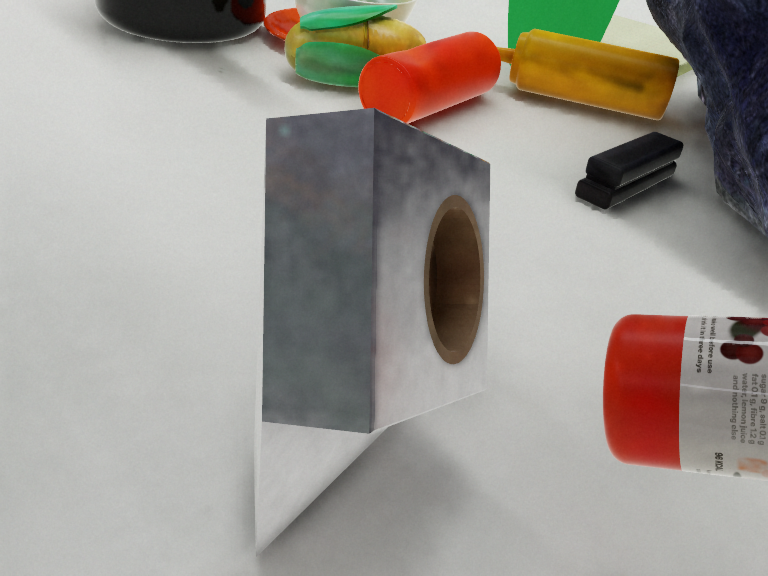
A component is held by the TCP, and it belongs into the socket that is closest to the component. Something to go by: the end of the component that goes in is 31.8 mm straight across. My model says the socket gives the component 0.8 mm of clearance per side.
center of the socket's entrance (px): (456, 279)
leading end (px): (613, 387)
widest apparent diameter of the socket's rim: 144 px
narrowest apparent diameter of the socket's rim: 51 px
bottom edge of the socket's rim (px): (454, 352)
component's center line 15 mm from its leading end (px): (687, 392)
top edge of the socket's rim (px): (459, 208)
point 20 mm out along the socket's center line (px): (542, 280)
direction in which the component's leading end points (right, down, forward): [-0.90, -0.02, 0.44]
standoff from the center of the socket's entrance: 35.0 mm
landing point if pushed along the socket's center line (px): (460, 376)
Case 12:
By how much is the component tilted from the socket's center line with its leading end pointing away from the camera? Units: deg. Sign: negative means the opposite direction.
0.1
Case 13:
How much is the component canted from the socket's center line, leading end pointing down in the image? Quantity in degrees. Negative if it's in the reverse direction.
0.0
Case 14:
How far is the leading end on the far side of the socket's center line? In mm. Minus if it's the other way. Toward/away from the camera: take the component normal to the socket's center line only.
4.6
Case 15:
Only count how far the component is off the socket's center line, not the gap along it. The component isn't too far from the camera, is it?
Yes, it is.
